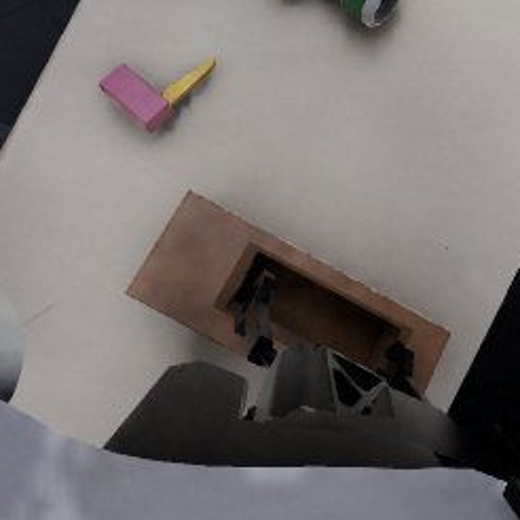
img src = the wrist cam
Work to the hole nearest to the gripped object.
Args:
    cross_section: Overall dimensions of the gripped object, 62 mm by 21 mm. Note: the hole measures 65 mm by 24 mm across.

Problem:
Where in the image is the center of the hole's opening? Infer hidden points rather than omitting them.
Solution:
(315, 318)
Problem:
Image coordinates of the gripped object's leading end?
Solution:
(321, 329)
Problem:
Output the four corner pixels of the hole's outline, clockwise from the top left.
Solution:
(257, 250), (401, 328), (374, 387), (225, 307)
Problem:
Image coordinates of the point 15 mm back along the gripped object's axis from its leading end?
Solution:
(328, 343)
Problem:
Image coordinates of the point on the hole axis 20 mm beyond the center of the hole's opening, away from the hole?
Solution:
(318, 327)
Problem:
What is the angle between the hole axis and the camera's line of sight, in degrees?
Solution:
9
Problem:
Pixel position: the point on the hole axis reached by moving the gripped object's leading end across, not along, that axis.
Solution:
(316, 320)
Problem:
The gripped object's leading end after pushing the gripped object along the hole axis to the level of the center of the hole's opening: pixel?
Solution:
(320, 326)
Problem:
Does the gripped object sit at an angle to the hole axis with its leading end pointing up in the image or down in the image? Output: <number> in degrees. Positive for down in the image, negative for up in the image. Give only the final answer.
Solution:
-8
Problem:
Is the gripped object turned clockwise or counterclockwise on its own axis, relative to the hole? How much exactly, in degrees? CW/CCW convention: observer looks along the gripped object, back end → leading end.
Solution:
0°
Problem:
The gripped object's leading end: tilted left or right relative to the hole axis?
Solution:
Left
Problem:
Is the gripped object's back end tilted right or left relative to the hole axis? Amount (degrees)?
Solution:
6° right
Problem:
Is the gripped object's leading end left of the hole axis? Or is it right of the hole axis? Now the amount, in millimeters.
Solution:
2 mm right
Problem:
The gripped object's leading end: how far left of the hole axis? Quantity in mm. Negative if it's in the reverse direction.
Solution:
-2
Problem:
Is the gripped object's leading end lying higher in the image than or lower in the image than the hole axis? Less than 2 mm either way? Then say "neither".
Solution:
Lower
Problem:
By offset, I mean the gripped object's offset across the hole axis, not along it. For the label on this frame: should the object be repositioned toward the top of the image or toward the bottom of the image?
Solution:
Top
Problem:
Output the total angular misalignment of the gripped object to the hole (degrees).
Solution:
10
